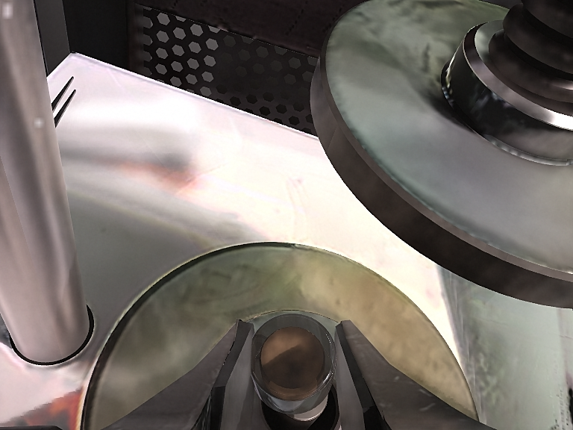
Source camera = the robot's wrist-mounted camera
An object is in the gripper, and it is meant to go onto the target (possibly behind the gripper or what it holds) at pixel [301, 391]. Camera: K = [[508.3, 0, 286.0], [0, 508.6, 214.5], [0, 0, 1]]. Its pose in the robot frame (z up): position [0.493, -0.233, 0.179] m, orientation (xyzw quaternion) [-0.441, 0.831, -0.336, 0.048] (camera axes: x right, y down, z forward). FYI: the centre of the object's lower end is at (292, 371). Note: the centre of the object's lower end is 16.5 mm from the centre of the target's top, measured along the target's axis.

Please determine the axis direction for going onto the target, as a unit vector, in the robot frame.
[0.00, 0.00, -1.00]
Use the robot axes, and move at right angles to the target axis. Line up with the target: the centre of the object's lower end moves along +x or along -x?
-x
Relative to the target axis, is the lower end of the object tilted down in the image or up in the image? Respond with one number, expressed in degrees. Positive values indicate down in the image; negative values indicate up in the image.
-5
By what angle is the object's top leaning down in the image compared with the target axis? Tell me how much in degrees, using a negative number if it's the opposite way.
+5
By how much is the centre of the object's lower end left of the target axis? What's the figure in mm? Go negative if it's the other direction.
+6.9
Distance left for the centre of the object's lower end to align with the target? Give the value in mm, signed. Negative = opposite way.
-6.9
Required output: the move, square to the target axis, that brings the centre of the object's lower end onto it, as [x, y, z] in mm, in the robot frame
[-4.3, -5.4, 0.0]
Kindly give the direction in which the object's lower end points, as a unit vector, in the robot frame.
[-0.08, -0.23, -0.97]
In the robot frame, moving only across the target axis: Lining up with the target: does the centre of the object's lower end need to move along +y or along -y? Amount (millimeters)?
5.4 mm -y
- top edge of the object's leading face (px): (292, 332)
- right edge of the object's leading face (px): (333, 372)
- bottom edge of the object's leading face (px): (292, 414)
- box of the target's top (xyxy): [273, 364, 328, 420]
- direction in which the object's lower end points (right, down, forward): [0.02, 0.55, 0.84]
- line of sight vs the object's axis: 16 deg
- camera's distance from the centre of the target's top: 17.7 cm
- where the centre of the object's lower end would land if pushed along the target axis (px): (281, 390)
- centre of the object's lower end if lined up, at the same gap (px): (314, 373)
